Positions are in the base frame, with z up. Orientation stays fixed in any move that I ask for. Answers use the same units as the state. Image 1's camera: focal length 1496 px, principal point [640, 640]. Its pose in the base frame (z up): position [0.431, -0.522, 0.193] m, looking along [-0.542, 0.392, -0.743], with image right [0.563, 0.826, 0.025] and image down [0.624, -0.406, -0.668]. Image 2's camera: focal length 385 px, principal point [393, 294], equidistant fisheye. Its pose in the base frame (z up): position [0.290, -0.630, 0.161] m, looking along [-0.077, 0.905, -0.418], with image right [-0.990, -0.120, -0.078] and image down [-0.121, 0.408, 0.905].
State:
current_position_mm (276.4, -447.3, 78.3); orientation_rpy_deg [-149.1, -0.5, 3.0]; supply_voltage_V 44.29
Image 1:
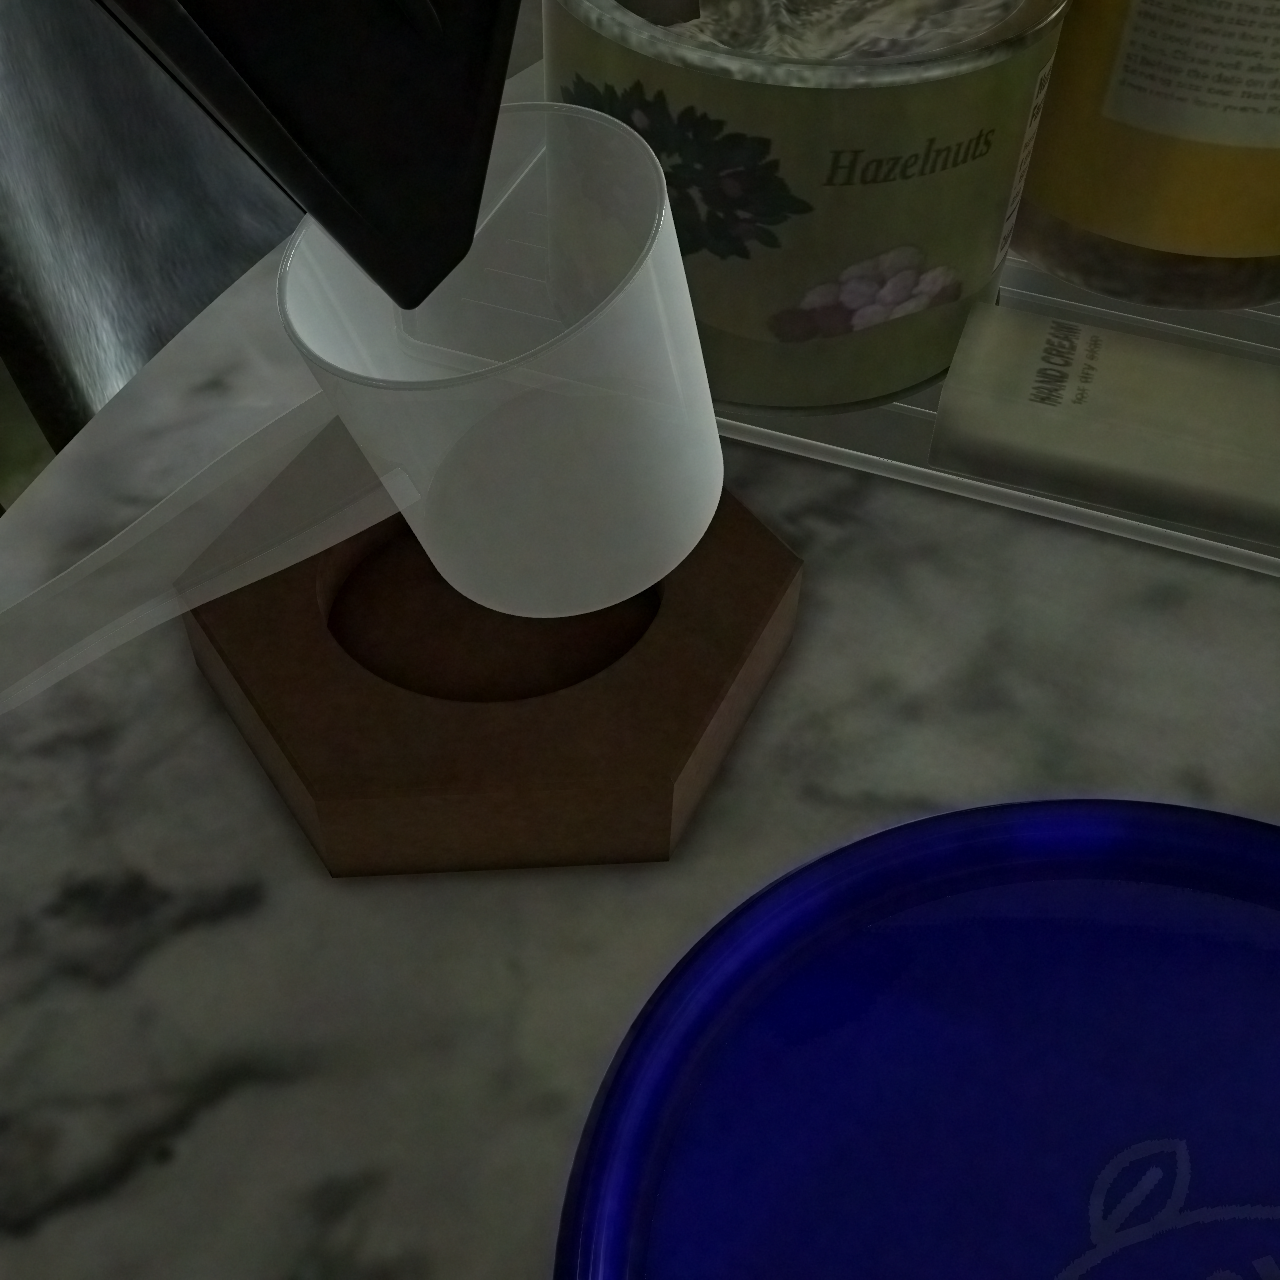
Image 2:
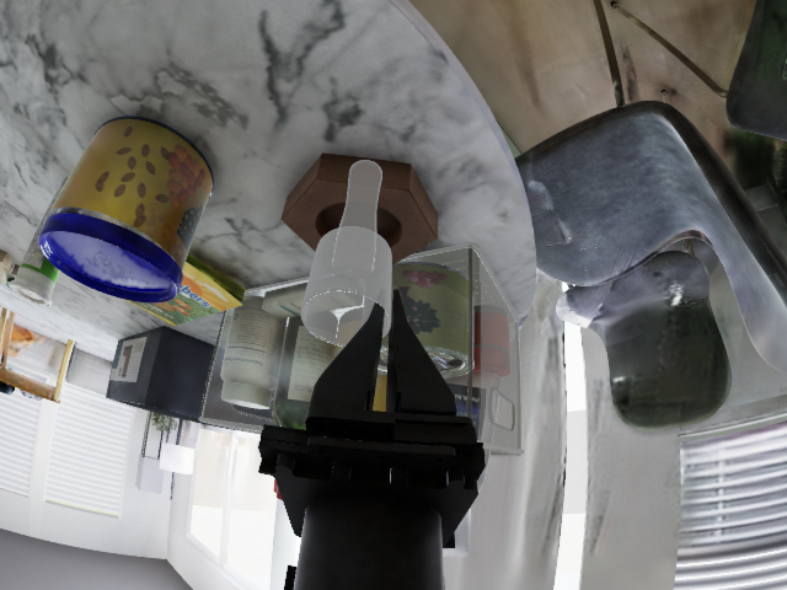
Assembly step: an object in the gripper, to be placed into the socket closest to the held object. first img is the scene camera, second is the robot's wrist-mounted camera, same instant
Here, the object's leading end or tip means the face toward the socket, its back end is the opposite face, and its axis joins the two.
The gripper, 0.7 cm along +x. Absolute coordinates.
(283.4, -447.3, 78.3)

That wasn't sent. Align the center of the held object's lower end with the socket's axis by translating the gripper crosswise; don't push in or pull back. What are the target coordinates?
(275.4, -460.2, 78.3)
